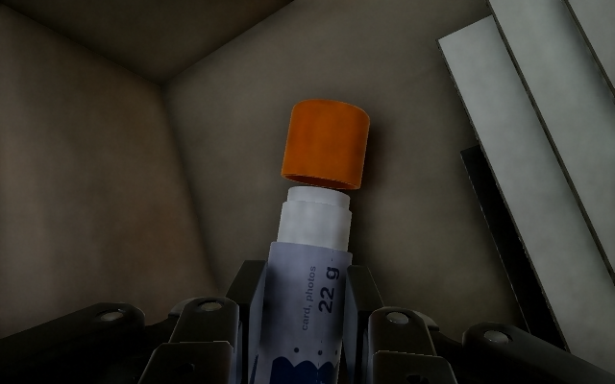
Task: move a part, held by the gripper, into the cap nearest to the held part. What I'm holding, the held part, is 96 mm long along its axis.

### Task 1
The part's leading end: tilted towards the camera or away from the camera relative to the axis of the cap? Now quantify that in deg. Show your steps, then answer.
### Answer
If it were straight, the part would be seen about 85° from end-on
It's seen about 78° from end-on
Its tail end leans 85 - 78 = 7° towards the camera, so its leading end points away from the camera
Answer: Away, 7°

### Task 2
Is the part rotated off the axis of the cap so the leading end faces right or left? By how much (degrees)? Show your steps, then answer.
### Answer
Leading end at (319, 194)
50 mm back along its center line: (297, 351)
If it were straight, that would be at (295, 346)
The difference has a component of 2.7 px right
At about 3.16 px/mm, that's 2.7 / 3.16 = 0.9 mm
Its tail end leans asin(0.9 / 50) = 1° that way, so its leading end points left
Answer: Left, 1°
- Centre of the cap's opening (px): (320, 182)
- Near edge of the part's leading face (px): (320, 187)
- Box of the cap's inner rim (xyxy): [285, 175, 355, 188]
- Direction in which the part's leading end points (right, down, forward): [0.14, -0.97, 0.21]
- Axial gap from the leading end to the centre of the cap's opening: 4.1 mm
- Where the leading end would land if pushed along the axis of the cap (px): (321, 182)
